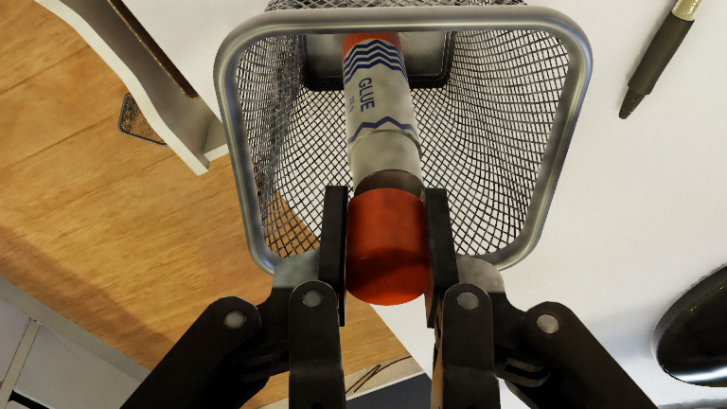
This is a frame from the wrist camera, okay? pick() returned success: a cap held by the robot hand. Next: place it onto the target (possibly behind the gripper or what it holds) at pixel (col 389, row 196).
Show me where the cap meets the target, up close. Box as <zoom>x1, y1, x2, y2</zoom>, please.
<zoom>280, 120, 490, 330</zoom>
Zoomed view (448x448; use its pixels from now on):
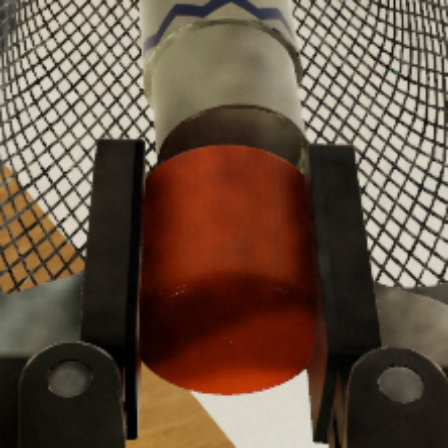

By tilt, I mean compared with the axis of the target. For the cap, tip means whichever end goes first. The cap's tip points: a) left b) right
b

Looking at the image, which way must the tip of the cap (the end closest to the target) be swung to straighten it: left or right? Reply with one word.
left
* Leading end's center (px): x=224, y=210
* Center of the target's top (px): x=233, y=162
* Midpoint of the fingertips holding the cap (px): x=224, y=188
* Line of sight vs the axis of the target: 44 degrees
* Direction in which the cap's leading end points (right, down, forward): [0.01, -0.70, 0.71]
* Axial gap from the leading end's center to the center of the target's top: 9.4 mm
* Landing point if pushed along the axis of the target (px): x=220, y=166
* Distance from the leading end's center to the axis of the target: 2.2 mm
